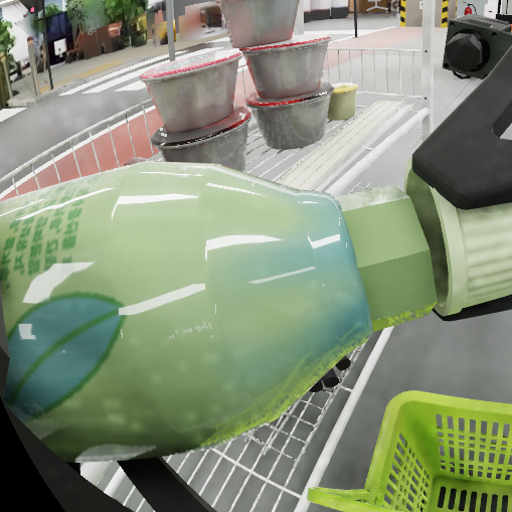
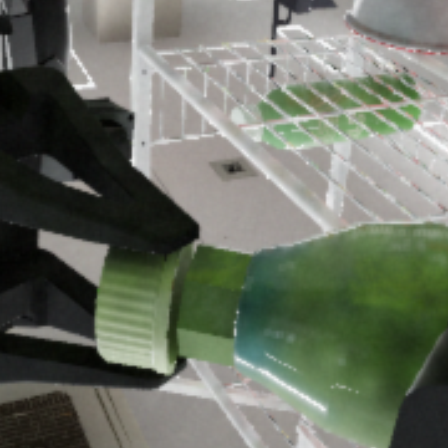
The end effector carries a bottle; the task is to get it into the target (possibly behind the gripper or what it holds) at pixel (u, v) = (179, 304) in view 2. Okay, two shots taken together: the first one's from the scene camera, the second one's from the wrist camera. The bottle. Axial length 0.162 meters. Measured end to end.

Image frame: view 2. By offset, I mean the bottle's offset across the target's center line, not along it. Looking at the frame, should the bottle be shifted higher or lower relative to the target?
Lower
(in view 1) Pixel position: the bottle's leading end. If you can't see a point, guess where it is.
x=410, y=250
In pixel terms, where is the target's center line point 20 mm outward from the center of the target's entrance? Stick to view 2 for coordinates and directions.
x=266, y=316
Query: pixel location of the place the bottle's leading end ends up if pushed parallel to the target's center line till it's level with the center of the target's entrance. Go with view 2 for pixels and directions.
x=179, y=296
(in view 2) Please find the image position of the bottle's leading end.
x=193, y=298
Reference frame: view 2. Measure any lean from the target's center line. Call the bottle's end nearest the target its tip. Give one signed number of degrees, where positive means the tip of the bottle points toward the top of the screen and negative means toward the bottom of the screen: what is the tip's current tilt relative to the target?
3
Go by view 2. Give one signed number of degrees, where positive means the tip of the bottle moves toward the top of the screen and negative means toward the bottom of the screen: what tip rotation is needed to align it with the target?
-3
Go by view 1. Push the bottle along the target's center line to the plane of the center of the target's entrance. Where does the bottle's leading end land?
x=425, y=247
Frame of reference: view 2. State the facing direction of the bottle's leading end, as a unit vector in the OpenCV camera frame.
[-0.99, -0.17, -0.01]
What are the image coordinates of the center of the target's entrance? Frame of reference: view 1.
x=424, y=236
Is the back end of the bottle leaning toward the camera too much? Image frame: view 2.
Yes
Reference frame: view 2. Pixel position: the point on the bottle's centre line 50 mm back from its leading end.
x=414, y=337
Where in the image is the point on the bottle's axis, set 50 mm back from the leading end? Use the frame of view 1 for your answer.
x=172, y=306
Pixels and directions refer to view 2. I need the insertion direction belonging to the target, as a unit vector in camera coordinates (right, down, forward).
[-0.99, -0.13, -0.08]
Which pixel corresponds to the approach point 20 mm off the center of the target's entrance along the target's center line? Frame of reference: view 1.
x=325, y=256
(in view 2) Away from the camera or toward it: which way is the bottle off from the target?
toward
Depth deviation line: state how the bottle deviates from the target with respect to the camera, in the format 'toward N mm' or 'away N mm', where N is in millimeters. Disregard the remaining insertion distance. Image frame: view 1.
away 1.2 mm
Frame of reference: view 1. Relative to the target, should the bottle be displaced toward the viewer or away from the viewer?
Toward the viewer
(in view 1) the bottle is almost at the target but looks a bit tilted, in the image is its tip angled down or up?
its tip is angled up.
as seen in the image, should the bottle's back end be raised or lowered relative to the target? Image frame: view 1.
it should be raised.
